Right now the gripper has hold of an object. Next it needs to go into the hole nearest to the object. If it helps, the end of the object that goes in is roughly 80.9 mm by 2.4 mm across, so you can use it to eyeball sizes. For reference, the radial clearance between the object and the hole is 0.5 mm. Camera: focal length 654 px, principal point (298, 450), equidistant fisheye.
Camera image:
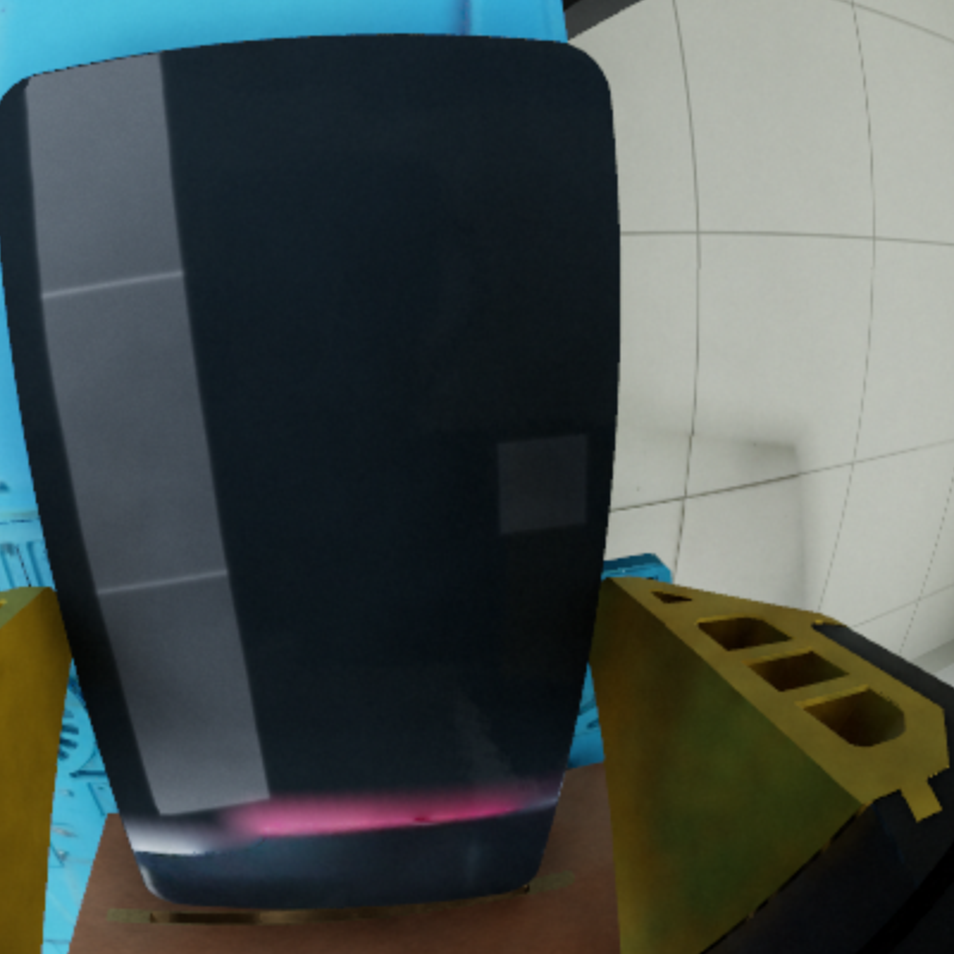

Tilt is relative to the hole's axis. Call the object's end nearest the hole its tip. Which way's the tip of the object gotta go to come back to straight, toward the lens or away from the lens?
Away

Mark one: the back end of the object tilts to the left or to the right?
right

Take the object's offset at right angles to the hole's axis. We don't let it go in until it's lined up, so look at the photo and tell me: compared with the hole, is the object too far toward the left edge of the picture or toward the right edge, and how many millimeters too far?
Toward the right edge, 1.5 mm

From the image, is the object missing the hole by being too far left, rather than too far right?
No

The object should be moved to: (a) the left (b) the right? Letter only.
a
